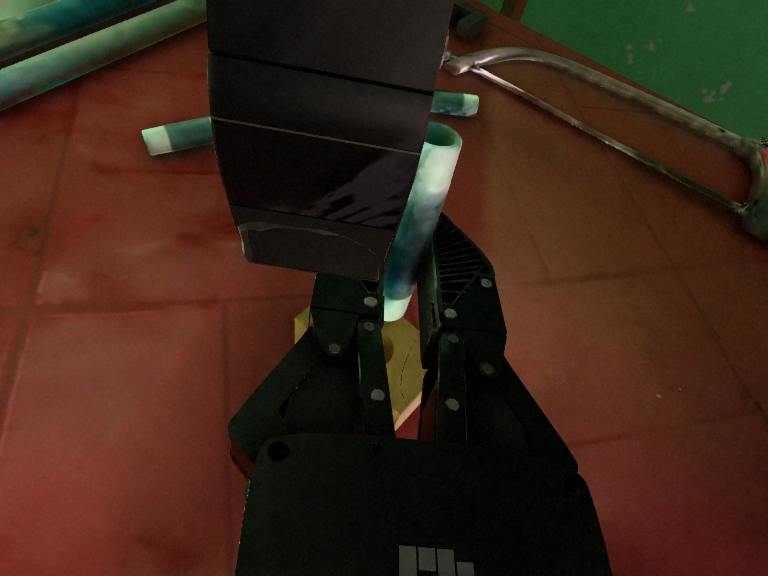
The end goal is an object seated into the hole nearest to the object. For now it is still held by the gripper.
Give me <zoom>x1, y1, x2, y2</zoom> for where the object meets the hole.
<zoom>260, 150, 520, 410</zoom>
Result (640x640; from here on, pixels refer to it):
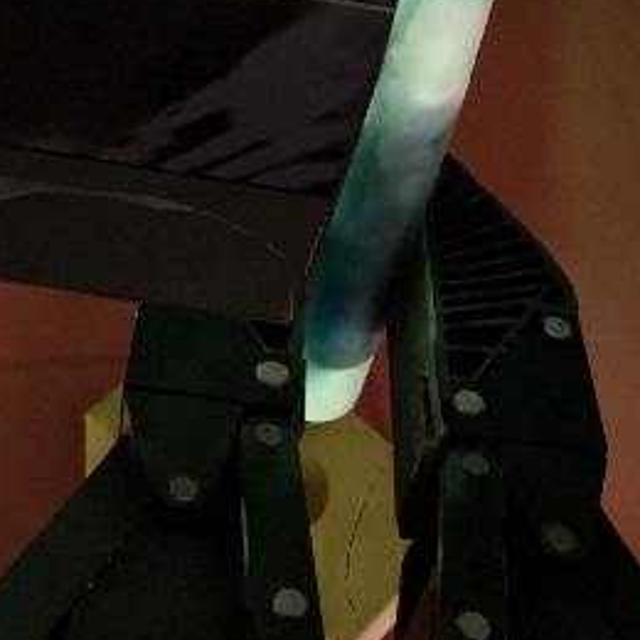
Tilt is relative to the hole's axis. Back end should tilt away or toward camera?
toward
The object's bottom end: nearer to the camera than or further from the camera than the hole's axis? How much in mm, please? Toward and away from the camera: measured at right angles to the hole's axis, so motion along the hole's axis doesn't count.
6 mm further
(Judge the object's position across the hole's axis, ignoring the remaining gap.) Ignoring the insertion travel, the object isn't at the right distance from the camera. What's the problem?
It's too far from the camera.
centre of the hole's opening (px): [278, 486]
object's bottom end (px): [309, 385]
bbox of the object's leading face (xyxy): [260, 348, 357, 423]
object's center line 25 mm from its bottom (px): [334, 296]
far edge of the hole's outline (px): [291, 443]
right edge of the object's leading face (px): [357, 399]
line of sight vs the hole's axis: 27°
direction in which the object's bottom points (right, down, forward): [-0.18, 0.68, 0.71]
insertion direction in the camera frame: [-0.16, 0.55, 0.82]
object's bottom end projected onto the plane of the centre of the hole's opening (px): [285, 462]
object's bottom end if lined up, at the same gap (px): [301, 411]
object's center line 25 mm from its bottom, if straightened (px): [331, 314]
